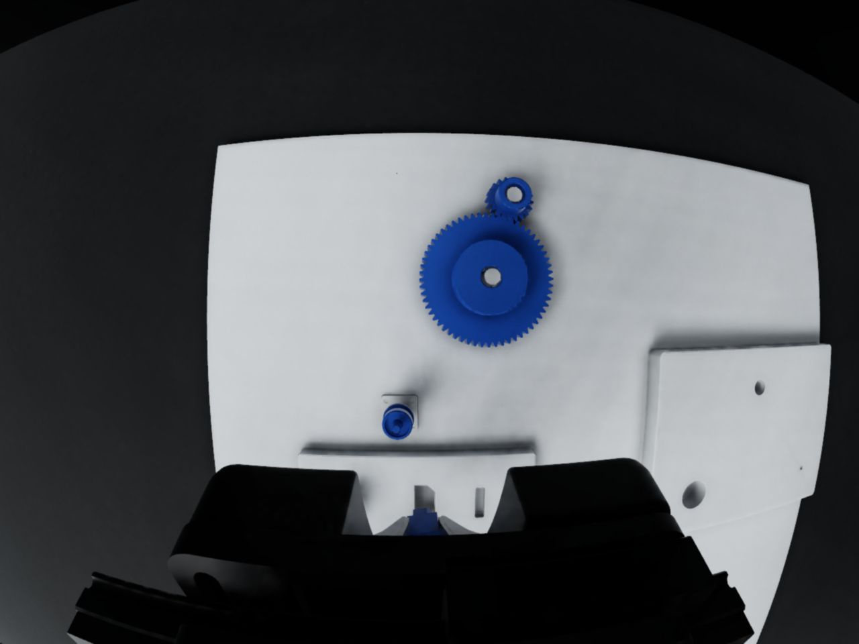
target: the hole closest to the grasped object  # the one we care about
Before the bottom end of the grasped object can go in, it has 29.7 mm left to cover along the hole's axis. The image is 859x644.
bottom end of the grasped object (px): [425, 525]
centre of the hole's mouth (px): [424, 502]
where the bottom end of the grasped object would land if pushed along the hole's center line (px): [424, 498]
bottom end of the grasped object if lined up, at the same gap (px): [425, 529]
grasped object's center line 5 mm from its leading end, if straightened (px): [425, 530]
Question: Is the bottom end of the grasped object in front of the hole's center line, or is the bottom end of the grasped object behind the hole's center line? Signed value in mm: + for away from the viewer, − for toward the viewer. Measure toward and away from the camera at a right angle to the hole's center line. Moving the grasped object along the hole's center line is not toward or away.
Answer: -2.4
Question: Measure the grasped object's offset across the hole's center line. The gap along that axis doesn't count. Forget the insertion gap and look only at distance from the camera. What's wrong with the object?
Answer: Too close to the camera.
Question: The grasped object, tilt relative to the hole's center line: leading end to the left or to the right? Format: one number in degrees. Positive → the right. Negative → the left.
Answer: 0
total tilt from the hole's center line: 1°
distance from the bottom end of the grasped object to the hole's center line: 2.4 mm
